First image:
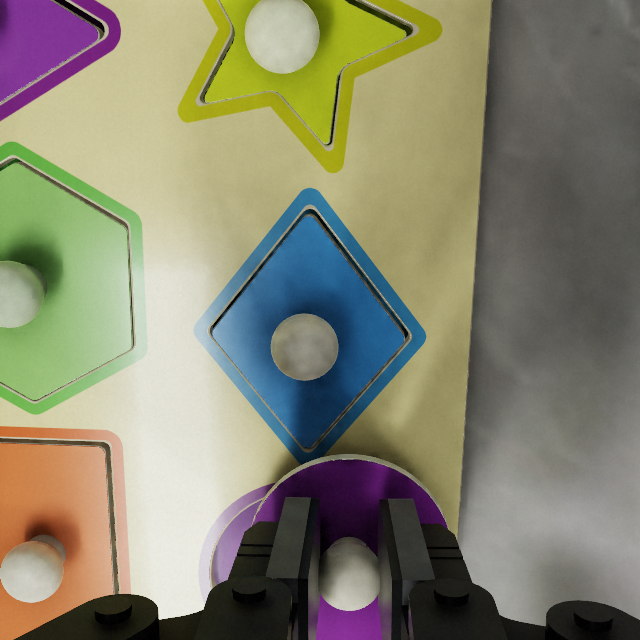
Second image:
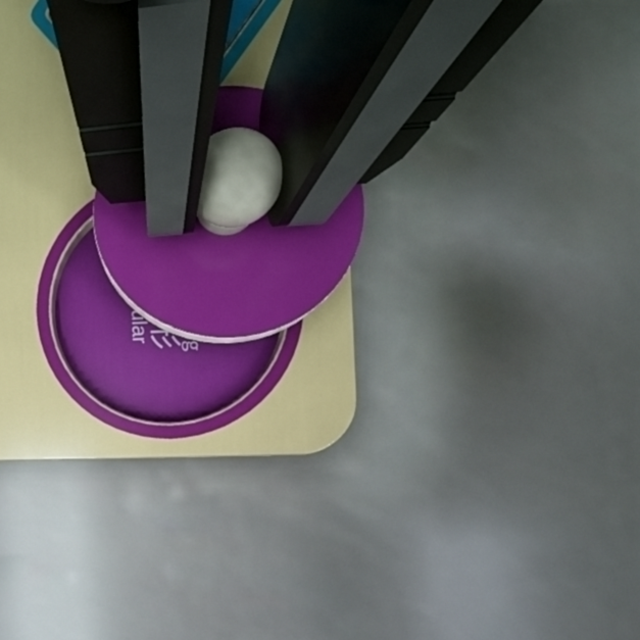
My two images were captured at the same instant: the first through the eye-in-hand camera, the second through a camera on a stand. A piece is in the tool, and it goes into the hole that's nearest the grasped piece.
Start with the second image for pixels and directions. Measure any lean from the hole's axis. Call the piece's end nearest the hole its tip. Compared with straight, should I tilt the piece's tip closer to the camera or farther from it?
Farther from the camera.

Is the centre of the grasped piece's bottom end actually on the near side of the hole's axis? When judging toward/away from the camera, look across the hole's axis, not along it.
no

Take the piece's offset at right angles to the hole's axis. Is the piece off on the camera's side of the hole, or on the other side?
the other side

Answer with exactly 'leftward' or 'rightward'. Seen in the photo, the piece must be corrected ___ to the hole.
leftward

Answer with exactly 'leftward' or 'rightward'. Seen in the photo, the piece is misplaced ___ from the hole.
rightward
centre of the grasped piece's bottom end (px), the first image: (349, 550)
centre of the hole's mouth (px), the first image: (306, 579)
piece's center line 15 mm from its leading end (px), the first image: (348, 586)
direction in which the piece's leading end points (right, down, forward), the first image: [0.05, -0.16, 0.99]
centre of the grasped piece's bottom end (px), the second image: (222, 217)
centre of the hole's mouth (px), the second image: (166, 305)
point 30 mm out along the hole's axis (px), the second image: (170, 251)
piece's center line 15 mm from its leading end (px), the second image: (239, 160)
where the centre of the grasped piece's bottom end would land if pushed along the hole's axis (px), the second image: (216, 235)
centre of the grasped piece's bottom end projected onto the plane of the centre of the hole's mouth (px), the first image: (350, 531)
